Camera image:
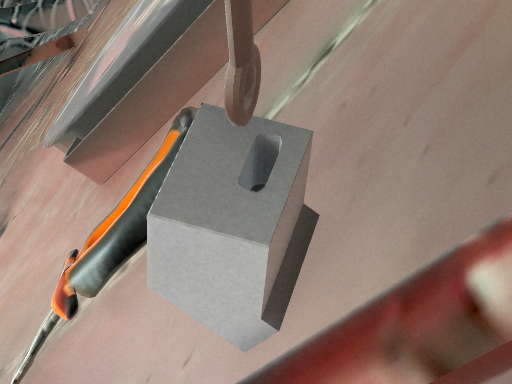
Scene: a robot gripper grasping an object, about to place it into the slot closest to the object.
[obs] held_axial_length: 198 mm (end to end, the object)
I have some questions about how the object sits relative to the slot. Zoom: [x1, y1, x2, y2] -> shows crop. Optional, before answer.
[100, 0, 380, 280]
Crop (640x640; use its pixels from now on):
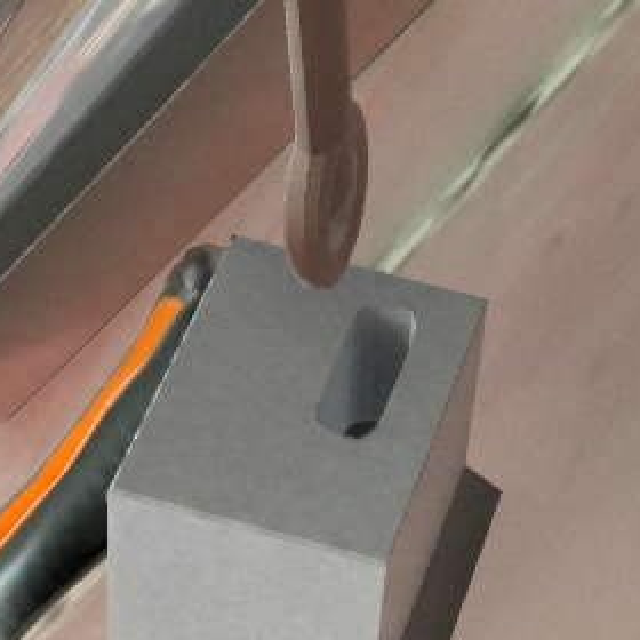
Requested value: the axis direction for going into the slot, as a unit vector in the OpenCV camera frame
[-0.06, 0.67, 0.74]
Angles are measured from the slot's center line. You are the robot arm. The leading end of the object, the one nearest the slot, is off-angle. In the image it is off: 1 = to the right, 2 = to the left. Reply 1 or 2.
1
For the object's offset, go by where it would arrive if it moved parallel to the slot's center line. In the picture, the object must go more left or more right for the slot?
More right
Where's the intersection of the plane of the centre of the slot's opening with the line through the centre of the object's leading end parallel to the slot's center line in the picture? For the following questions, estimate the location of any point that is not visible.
[325, 349]
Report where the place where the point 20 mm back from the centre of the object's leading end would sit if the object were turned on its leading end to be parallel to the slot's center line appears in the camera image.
[339, 172]
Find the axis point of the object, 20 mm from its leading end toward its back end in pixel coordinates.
[325, 167]
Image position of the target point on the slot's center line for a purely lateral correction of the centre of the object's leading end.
[374, 292]
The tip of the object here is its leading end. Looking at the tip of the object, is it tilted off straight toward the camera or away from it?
Toward
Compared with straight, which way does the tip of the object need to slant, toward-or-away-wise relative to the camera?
Away from the camera
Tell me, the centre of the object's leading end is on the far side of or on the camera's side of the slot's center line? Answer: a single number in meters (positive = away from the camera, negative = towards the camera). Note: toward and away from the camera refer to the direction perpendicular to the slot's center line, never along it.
0.0033
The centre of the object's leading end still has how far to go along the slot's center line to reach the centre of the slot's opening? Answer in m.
0.0164 m
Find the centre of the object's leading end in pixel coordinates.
[331, 272]
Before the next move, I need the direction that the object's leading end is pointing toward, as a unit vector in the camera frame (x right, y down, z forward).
[0.04, 0.72, 0.70]
